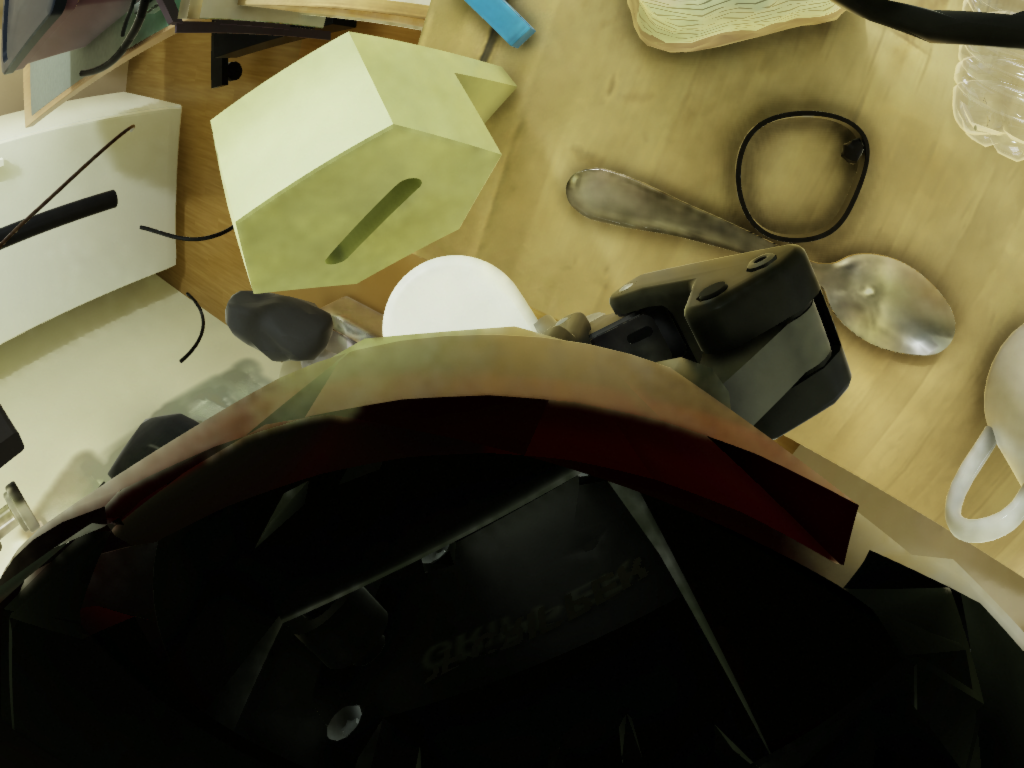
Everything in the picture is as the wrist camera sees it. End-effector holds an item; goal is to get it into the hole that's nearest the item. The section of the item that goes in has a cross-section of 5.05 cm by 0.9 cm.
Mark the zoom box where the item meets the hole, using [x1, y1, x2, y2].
[320, 120, 590, 390]
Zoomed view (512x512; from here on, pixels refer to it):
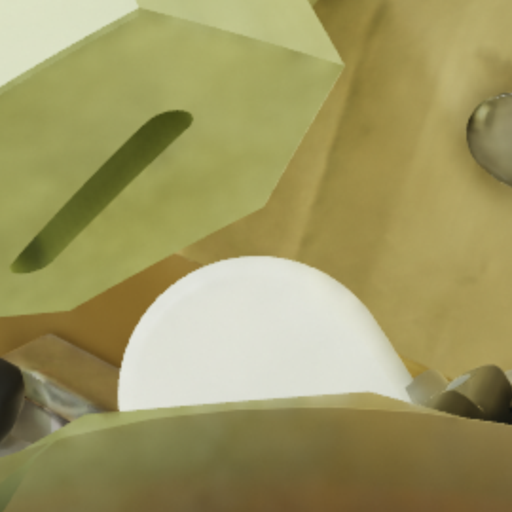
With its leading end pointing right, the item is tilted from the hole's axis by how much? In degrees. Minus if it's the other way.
-9
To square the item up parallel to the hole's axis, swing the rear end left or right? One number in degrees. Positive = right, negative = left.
-9
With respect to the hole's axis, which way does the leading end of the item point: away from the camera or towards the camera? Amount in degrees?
towards, 13 degrees
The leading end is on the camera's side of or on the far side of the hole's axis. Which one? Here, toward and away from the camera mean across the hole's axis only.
far side
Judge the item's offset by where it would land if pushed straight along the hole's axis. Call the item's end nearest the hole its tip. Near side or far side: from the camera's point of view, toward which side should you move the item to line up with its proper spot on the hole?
Near side
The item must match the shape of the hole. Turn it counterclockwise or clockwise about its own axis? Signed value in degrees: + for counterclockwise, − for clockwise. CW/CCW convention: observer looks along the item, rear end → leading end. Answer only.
+29
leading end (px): (178, 280)
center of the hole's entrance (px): (93, 197)
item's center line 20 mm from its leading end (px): (240, 373)
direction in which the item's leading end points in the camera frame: [-0.54, -0.82, -0.18]
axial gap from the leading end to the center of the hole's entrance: 22 mm
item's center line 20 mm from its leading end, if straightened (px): (223, 379)
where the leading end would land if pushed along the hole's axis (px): (135, 182)
